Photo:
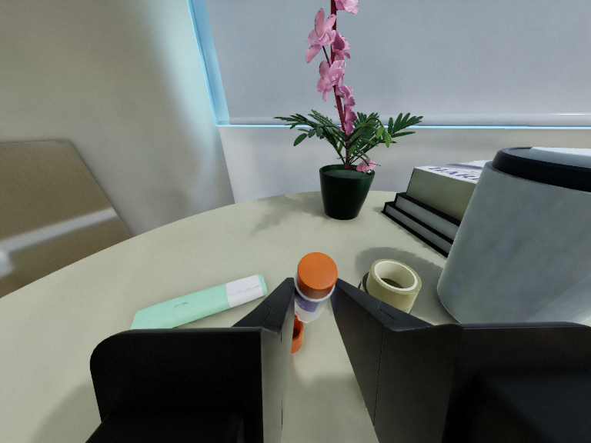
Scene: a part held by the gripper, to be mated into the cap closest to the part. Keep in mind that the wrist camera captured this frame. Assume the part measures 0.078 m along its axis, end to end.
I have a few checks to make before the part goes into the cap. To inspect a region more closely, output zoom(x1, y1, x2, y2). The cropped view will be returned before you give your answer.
zoom(230, 240, 360, 370)
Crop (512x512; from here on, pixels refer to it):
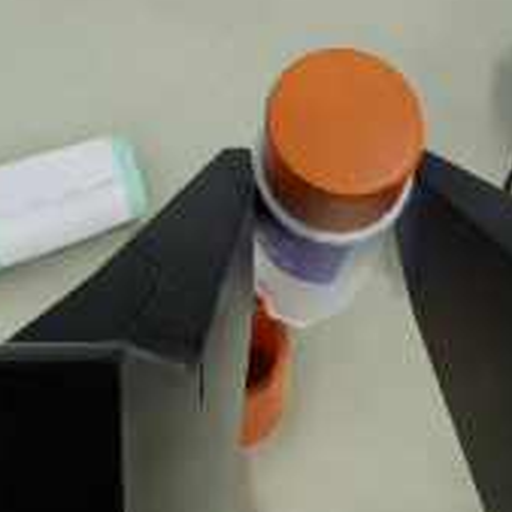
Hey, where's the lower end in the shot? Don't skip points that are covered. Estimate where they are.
(297, 280)
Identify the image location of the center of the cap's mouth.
(233, 341)
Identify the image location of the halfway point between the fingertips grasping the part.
(311, 182)
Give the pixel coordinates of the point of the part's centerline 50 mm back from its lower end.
(322, 197)
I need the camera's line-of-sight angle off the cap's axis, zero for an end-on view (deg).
29.3°
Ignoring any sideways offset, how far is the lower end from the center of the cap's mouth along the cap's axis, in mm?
7.9 mm
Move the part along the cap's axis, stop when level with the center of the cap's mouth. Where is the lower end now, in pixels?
(297, 304)
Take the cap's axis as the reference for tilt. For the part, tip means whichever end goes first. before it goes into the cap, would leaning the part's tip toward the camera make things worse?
no
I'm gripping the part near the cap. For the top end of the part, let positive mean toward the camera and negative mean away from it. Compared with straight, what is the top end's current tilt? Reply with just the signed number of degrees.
20.6
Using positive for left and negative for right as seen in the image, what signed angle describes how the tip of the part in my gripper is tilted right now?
2.1°
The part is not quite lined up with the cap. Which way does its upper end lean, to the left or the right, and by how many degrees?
To the right, 2.1°
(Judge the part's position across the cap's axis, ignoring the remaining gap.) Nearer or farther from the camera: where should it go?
nearer
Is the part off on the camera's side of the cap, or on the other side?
the other side
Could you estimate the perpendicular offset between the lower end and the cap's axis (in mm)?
14.7 mm
